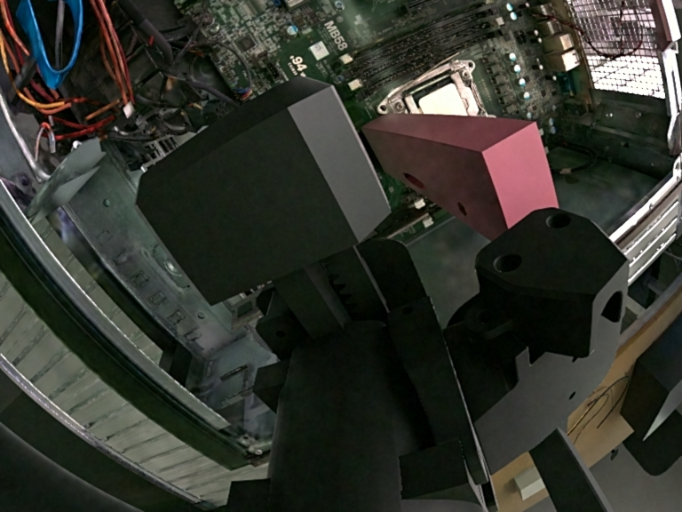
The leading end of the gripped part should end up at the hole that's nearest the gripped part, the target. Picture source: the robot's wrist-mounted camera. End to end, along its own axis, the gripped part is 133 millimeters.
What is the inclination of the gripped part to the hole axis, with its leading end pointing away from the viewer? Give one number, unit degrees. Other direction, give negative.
8
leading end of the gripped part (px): (416, 208)
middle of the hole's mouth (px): (414, 180)
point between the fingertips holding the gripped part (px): (355, 253)
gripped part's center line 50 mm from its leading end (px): (348, 248)
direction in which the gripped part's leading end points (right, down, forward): [0.86, -0.51, 0.06]
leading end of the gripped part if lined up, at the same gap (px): (404, 186)
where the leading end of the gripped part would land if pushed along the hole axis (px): (425, 202)
